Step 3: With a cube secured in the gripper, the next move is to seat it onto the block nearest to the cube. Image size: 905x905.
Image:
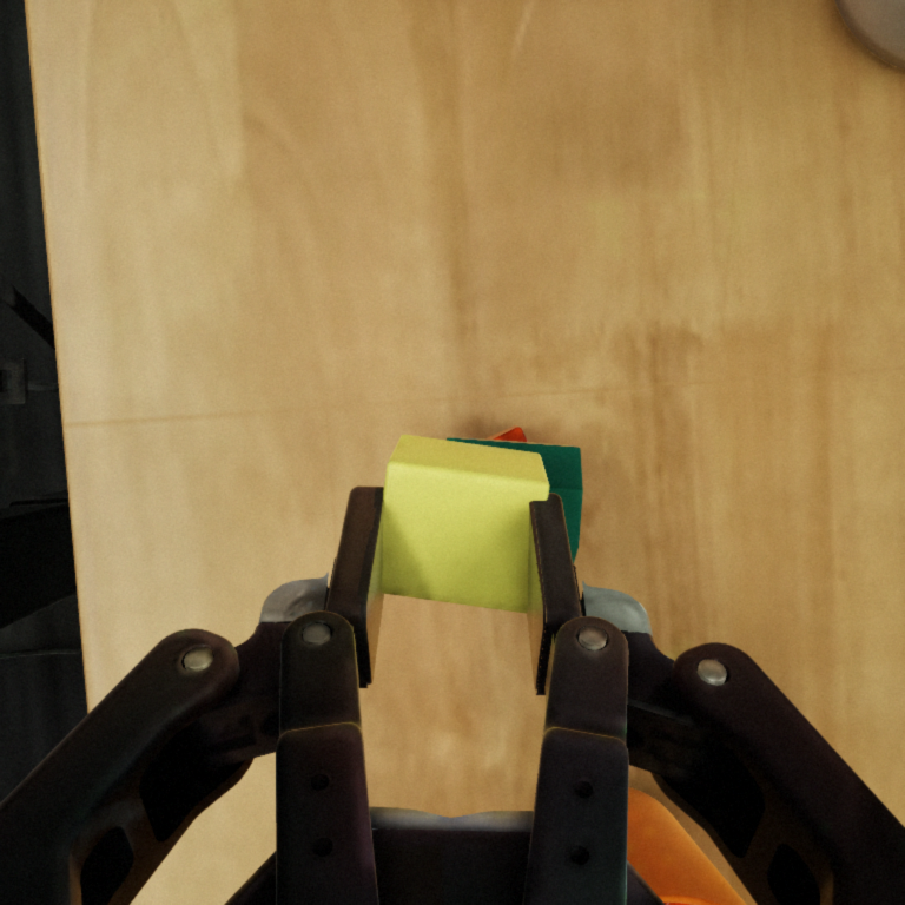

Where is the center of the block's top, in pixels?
(510, 514)

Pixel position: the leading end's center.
(462, 504)

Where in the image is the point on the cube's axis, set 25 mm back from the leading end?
(462, 521)

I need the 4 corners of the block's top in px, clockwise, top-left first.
(442, 477), (584, 488), (579, 551), (437, 540)

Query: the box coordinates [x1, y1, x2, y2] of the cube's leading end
[384, 433, 541, 574]

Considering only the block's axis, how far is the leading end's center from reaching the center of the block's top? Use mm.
Unclear when looking along the axis: roughly 2 to 25 mm. A look from the side would settle it.

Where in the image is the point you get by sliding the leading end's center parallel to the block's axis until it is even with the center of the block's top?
(462, 495)

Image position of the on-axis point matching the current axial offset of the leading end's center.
(515, 525)

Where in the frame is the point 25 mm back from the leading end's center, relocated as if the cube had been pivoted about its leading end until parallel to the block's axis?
(461, 517)

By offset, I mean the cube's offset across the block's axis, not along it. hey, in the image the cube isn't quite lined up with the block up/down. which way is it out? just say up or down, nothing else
up

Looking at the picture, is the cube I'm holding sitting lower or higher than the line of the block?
higher

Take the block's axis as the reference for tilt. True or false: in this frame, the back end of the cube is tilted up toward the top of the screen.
False

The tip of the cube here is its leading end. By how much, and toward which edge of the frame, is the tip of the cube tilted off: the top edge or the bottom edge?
2° toward the top edge

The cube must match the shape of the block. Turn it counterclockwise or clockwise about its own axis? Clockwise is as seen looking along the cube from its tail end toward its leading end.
Counterclockwise

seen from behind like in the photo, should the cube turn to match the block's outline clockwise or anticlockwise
anticlockwise

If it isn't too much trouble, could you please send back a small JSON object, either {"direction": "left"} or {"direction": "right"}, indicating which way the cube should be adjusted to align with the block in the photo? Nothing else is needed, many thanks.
{"direction": "right"}

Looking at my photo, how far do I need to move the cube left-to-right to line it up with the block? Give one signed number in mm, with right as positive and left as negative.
+12.9 mm

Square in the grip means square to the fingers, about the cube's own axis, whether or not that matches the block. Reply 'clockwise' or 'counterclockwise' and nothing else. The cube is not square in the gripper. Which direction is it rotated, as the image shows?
clockwise

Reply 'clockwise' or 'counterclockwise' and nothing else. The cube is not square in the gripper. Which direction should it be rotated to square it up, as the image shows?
counterclockwise

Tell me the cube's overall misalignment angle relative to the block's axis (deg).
2°

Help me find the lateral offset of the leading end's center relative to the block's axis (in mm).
13.8 mm
